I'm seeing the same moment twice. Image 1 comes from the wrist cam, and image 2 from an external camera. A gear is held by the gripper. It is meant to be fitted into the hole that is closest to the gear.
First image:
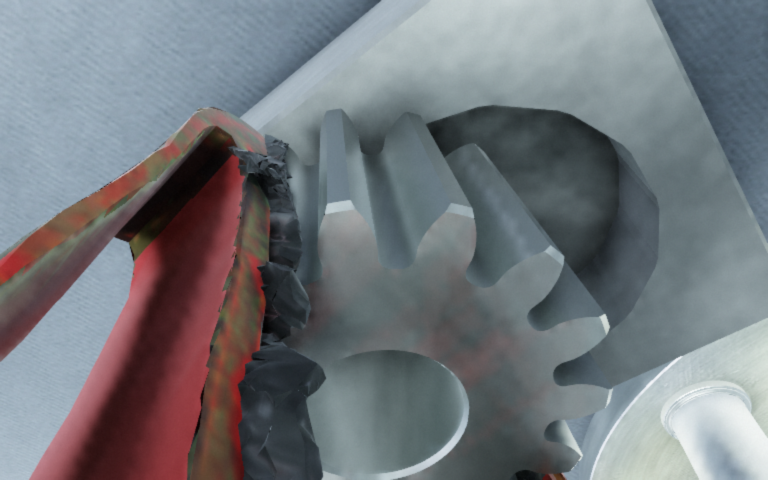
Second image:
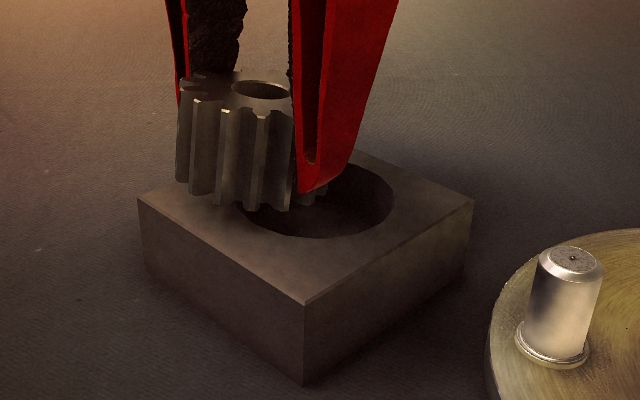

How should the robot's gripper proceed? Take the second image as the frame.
Tilt the gear's rear end 6 degrees left and 4 degrees toward the camera, pivoting on its leading end. Move the gear 18 mm right. Then guide it straight in.
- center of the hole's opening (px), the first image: [490, 264]
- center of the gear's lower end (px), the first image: [362, 268]
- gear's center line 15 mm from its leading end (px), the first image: [371, 343]
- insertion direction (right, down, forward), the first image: [0.02, -0.53, 0.85]
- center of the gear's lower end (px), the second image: [252, 178]
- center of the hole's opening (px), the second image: [314, 194]
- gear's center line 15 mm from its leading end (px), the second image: [257, 127]
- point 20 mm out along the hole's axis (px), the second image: [316, 129]
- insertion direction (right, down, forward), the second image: [-0.03, 0.86, 0.50]
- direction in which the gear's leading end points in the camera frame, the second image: [-0.14, 0.89, 0.43]
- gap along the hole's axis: 5 mm
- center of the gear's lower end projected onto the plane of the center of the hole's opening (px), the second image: [252, 193]
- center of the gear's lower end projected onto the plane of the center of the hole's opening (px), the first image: [364, 249]

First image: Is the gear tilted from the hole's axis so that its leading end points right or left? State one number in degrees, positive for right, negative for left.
-7

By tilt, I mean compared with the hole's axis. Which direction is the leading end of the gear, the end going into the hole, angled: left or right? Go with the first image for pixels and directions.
left
